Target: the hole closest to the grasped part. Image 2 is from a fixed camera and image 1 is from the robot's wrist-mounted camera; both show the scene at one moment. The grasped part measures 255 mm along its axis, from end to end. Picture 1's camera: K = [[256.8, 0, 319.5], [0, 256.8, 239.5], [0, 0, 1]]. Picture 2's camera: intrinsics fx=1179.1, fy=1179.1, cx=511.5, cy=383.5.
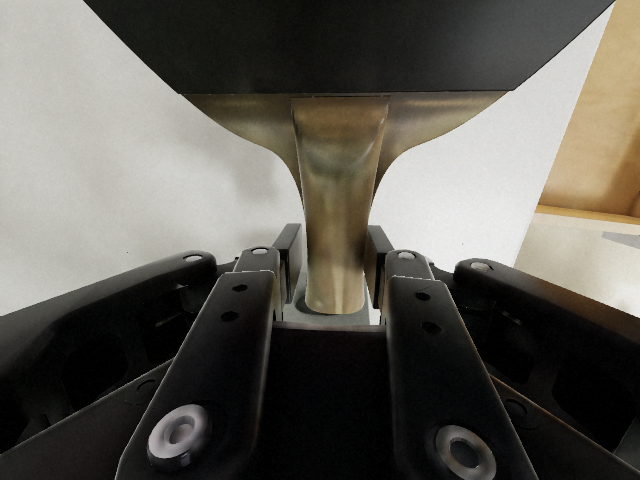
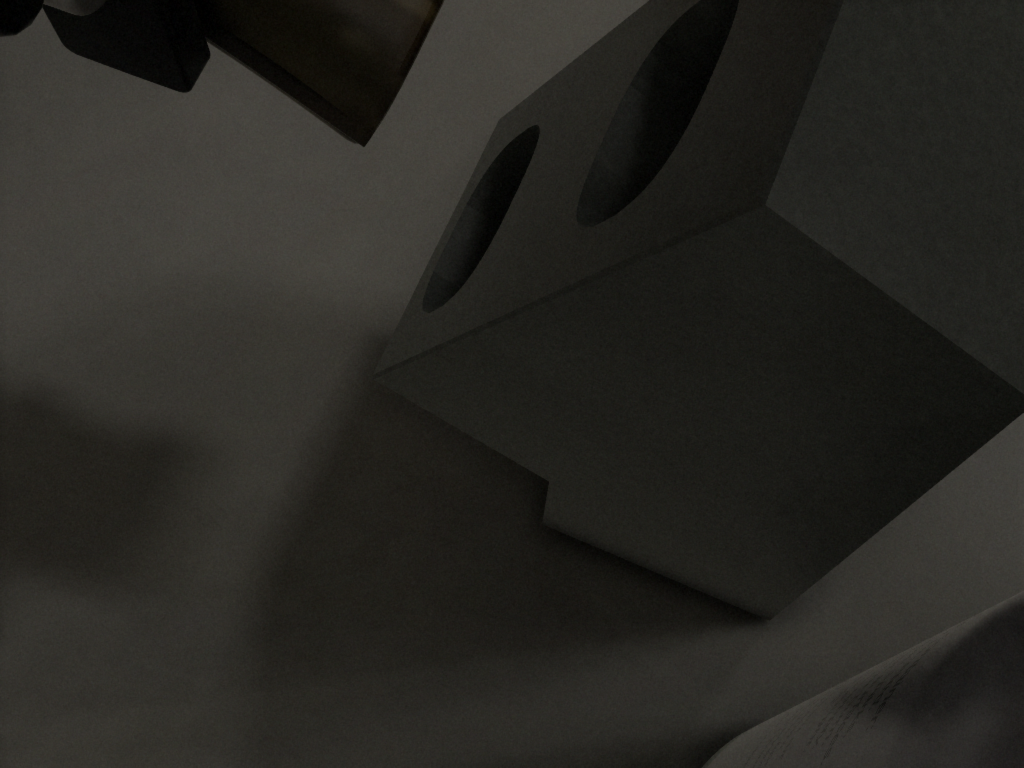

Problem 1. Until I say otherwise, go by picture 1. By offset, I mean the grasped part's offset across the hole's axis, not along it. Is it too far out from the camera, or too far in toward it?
Too far in toward the camera, 17 mm.
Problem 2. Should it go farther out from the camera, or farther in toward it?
Farther out from the camera, 17 mm.
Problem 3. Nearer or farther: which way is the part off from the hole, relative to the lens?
Nearer
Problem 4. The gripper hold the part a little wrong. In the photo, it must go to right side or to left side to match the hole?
Left side
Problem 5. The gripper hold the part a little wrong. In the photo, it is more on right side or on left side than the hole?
Right side
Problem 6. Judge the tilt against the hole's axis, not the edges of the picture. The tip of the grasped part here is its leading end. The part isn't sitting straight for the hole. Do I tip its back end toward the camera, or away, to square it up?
Toward
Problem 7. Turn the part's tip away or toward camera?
away
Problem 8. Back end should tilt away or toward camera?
toward
